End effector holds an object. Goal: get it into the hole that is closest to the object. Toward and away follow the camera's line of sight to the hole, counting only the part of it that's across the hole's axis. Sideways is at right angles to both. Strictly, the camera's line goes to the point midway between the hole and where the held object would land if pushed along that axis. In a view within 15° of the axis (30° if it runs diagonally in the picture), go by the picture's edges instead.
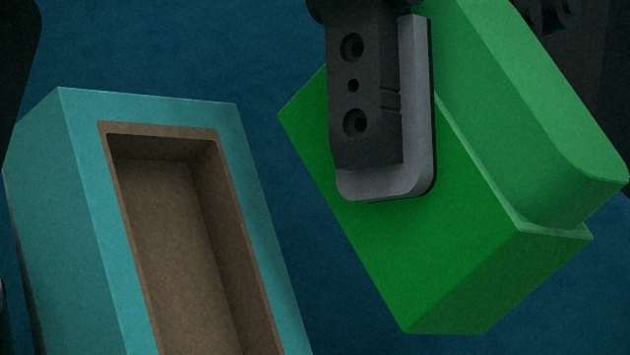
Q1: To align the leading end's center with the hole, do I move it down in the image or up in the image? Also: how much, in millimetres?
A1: 17.3 mm up
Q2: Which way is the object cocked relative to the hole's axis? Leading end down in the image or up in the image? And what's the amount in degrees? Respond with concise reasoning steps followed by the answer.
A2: Leading end at x=378, y=224
50 mm back along its center line: x=531, y=78
If it were straight, that would be at x=537, y=120
The difference has a component of 37.9 px up in the image
At about 4.78 px/mm, that's 37.9 / 4.78 = 7.9 mm
Its rear end leans asin(7.9 / 50) = 9° that way, so its leading end points down in the image
Answer: 9 degrees down
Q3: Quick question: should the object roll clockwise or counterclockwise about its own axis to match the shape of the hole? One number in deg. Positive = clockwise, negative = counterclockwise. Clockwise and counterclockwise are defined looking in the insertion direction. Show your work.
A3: Across its leading end, its midline runs from x=317, y=122 to x=444, y=335
Matched to the hole, that would run from x=318, y=122 to x=442, y=335
So it's rolled about 1° counterclockwise
Answer: 1
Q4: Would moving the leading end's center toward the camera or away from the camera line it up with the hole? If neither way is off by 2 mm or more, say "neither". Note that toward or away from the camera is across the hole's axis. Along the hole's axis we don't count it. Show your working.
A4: Leading end at x=378, y=224, hole at x=196, y=258
Gap along the axis ≈ 42.7 mm
Pushed straight in, it lands at x=262, y=299
Its miss has a component of 32.0 px away from the camera
Scale that way ≈ 2.87 px/mm
Offset = 32.0 / 2.87 = 11.1 mm
Answer: toward
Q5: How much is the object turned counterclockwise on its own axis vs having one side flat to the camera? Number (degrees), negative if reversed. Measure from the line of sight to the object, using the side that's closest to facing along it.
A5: -27
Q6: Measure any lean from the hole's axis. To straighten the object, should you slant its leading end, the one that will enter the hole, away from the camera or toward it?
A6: away
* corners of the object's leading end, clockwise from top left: x=274, y=114, x=356, y=129, x=482, y=336, x=403, y=334
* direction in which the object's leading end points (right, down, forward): [-0.63, 0.63, 0.44]
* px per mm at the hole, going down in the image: 4.2
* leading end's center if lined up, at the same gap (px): x=309, y=178
